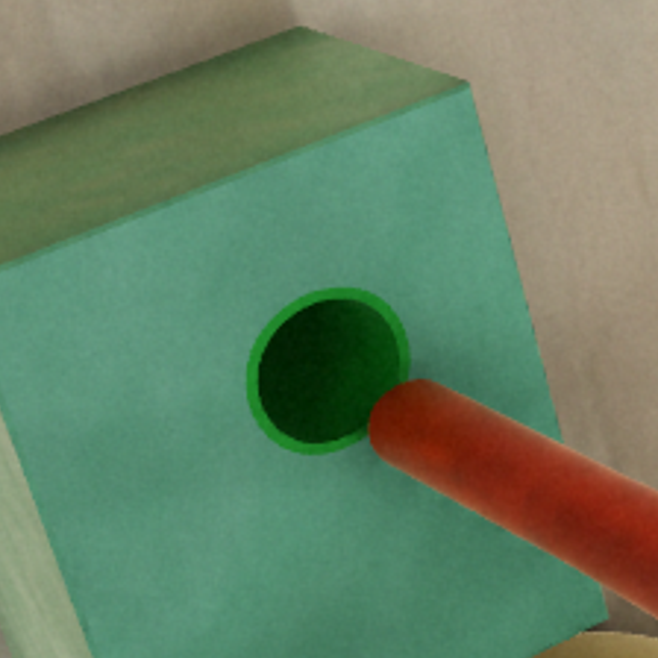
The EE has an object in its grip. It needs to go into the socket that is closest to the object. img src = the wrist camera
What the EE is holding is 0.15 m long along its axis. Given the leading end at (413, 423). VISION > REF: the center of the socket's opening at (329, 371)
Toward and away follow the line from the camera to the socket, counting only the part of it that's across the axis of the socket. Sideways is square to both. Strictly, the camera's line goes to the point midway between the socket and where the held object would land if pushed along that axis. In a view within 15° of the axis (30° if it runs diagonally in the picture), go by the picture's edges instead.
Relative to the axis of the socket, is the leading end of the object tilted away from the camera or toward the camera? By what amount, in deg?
Away, 6°

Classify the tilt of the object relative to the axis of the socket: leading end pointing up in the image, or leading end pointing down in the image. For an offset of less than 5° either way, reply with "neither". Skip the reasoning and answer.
neither

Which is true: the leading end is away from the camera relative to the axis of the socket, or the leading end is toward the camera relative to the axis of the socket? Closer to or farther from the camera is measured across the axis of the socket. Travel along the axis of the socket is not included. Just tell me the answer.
Away

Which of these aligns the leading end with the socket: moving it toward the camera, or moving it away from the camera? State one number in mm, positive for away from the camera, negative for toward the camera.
-9.6
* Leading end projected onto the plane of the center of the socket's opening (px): (399, 414)
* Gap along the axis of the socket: 3.4 mm
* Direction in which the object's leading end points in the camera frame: [-0.48, -0.21, 0.85]
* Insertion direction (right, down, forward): [-0.55, -0.28, 0.79]
